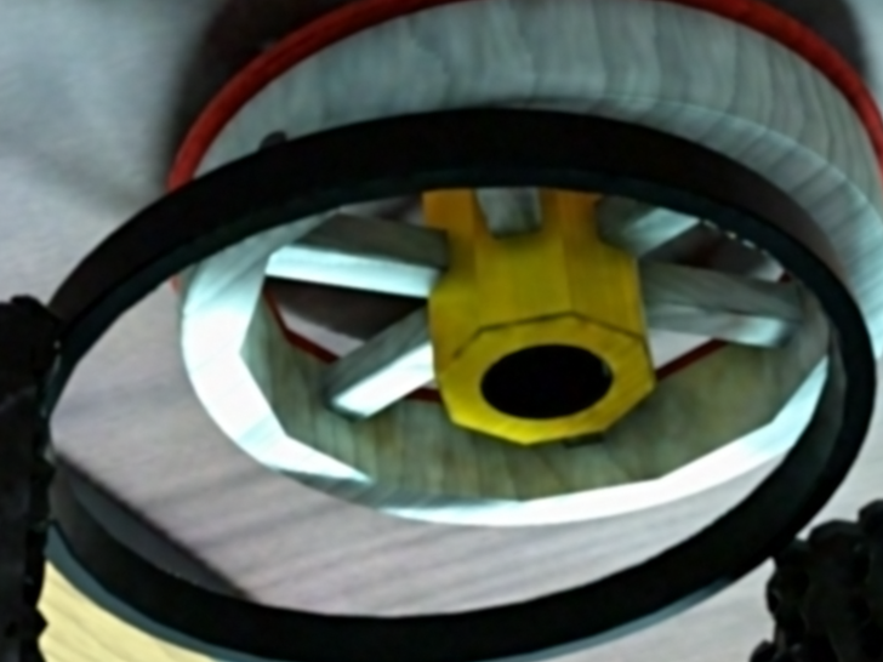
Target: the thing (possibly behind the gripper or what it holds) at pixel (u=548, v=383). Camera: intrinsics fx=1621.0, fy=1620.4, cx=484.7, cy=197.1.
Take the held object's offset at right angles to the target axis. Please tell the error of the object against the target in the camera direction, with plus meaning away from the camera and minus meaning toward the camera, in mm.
-3 mm

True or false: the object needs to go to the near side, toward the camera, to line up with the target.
False

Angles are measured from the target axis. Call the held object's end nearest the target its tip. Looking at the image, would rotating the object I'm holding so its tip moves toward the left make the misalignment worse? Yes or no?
Yes

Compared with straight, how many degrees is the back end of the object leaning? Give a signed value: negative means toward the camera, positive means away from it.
-3°

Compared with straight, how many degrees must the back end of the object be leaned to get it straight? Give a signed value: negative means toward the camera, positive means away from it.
+3°
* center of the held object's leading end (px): [447, 412]
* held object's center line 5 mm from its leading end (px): [453, 460]
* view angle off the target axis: 56 deg
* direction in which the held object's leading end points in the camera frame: [-0.12, -0.71, 0.69]
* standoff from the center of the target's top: 4 mm
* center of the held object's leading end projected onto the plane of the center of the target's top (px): [445, 375]
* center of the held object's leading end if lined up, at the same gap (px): [552, 420]
